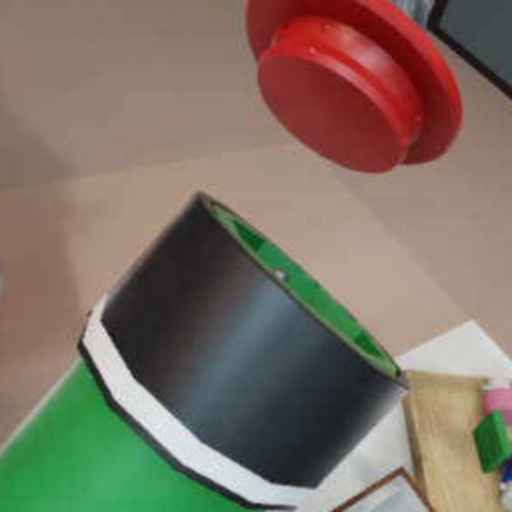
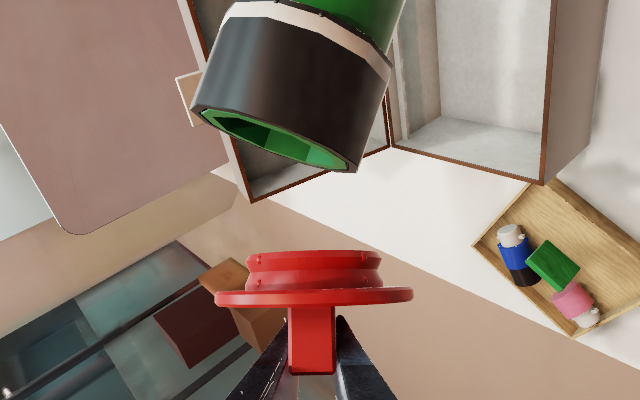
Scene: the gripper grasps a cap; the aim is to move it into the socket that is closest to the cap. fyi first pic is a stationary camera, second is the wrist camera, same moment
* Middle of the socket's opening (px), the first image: [311, 290]
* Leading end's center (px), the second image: [313, 255]
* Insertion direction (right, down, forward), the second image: [0.33, -0.94, 0.07]
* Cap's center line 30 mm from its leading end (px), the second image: [316, 358]
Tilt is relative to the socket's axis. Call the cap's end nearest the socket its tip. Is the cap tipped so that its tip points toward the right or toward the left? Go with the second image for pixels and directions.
Its tip points toward the left.
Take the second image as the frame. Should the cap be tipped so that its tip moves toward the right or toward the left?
Its tip should move toward the right.
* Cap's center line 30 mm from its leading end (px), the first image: [385, 26]
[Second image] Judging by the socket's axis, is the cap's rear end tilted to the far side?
No
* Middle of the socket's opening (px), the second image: [275, 142]
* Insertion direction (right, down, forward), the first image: [-0.68, 0.73, 0.09]
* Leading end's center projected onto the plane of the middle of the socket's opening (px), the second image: [347, 158]
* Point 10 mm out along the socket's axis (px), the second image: [265, 169]
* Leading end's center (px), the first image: [328, 120]
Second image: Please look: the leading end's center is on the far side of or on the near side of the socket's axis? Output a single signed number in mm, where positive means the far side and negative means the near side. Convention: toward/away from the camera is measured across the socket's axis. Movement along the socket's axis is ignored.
-19.6
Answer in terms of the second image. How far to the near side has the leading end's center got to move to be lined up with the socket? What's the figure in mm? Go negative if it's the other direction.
-19.6
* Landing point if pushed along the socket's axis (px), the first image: [242, 217]
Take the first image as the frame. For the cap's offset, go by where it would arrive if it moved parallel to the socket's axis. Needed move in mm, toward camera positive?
21.0 mm
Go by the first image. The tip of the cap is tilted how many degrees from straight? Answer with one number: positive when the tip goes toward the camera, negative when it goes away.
+19°
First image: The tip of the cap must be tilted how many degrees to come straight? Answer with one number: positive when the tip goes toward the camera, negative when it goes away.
-19°
